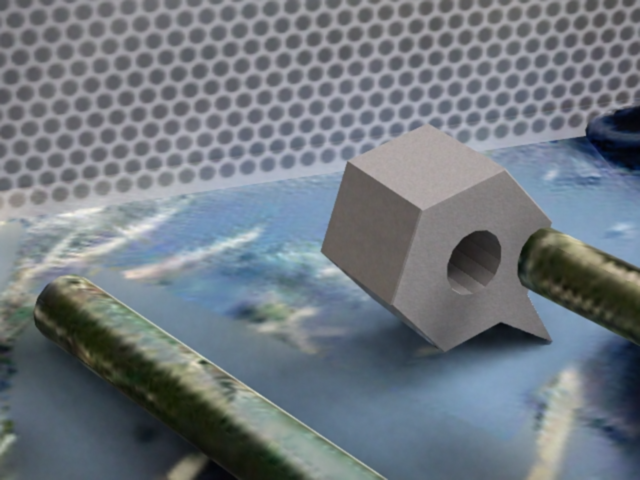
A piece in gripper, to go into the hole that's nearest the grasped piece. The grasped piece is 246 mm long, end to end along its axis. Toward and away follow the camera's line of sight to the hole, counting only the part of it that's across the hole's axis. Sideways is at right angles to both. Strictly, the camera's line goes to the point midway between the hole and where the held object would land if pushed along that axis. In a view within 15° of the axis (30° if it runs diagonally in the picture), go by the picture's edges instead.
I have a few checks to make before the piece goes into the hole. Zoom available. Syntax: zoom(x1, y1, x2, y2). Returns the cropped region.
zoom(340, 90, 640, 390)
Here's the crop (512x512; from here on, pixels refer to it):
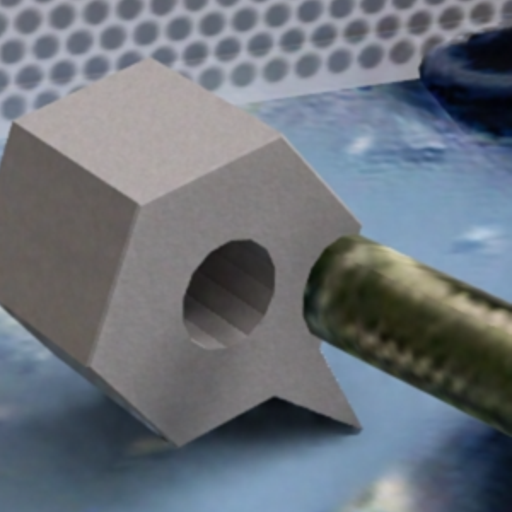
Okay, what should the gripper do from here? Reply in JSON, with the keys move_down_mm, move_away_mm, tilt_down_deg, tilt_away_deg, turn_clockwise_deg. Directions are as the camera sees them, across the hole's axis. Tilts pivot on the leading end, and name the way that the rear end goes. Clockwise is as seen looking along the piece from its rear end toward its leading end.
{"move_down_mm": 15.2, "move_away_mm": -0.7, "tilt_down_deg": 5, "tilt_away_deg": -3, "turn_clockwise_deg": 0}
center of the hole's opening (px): (229, 294)
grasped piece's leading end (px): (340, 287)
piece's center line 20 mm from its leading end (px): (405, 318)
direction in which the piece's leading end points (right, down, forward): [-0.60, -0.33, 0.72]
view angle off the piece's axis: 51°
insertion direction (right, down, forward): [-0.52, -0.39, 0.76]
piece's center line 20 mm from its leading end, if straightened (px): (398, 324)
